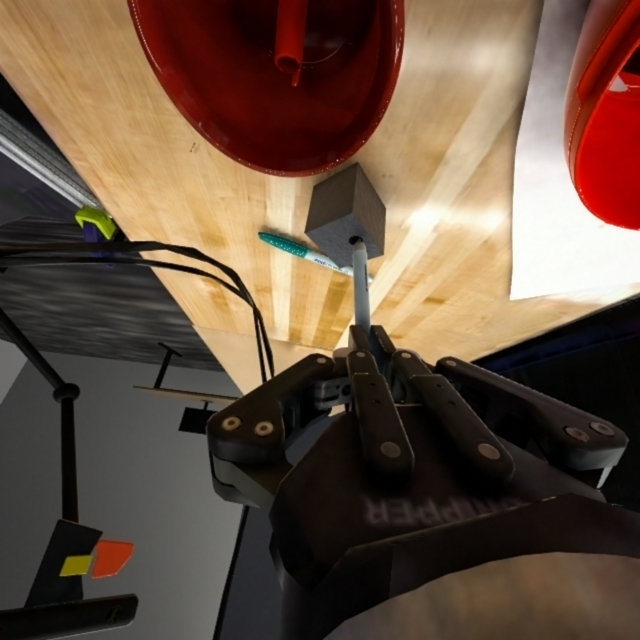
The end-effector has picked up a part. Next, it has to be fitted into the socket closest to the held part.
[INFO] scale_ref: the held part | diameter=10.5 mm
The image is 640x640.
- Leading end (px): (359, 238)
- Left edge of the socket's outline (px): (348, 240)
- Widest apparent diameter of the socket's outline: 14 px
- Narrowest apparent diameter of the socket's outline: 10 px
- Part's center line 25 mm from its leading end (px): (360, 265)
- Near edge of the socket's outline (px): (356, 235)
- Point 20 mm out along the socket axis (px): (353, 262)
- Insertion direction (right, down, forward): [0.13, -0.90, 0.41]
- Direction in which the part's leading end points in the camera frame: [0.03, -0.91, 0.42]
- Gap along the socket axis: 1 mm
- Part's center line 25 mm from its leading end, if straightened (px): (356, 265)
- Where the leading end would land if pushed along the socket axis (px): (359, 237)
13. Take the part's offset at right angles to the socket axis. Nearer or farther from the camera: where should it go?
farther
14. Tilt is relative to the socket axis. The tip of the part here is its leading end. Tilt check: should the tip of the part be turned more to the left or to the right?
right
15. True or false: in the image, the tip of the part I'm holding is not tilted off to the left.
False
